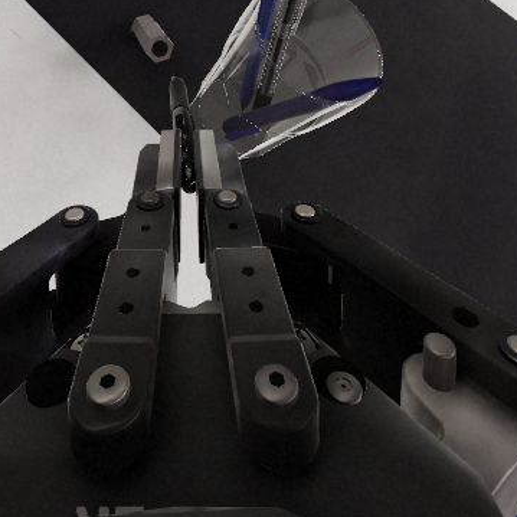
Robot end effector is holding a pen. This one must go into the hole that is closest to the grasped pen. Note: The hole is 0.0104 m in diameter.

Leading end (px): (175, 73)
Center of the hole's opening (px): (159, 48)
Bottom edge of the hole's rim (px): (159, 57)
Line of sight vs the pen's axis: 15°
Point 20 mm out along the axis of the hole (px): (166, 58)
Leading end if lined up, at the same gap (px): (169, 63)
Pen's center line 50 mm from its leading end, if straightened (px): (198, 107)
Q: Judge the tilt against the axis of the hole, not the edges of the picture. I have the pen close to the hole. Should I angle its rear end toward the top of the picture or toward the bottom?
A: Bottom
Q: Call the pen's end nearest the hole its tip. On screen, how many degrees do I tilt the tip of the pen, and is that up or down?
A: 3°, up
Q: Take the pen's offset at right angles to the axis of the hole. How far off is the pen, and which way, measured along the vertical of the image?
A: 6.0 mm toward the bottom
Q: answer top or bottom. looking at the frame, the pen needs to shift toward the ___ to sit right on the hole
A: top
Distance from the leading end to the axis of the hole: 7.0 mm
